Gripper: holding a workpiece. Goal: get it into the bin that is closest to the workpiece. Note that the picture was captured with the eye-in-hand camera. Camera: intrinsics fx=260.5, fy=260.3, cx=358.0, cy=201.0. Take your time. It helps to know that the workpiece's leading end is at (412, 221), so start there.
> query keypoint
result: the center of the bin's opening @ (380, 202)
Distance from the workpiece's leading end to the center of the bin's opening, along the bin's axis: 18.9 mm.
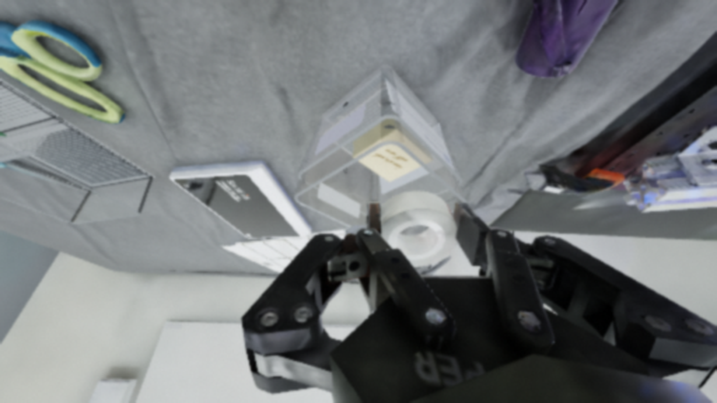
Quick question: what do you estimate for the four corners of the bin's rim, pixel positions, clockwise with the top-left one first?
(293, 199), (391, 140), (467, 205), (373, 236)

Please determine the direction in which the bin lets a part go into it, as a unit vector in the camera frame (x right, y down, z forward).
[0.03, -0.86, 0.51]

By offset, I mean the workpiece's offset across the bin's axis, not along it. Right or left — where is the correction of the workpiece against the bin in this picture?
Left

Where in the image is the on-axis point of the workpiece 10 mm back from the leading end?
(414, 231)

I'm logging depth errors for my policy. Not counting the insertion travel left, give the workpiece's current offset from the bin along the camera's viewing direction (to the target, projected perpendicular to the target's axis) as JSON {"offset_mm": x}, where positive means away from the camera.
{"offset_mm": -3.4}

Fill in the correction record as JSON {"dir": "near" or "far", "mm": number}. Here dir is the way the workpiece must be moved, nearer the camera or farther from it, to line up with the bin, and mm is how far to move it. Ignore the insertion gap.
{"dir": "far", "mm": 3.4}

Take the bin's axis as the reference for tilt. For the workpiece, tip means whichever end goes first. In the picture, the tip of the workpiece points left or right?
left

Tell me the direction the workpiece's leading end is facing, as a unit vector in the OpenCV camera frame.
[0.01, -0.60, 0.80]

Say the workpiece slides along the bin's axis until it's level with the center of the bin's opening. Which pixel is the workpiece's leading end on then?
(410, 198)

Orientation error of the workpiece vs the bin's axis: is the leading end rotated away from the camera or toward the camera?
away

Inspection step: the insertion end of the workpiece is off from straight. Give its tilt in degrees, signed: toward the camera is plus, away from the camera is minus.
-21.9°
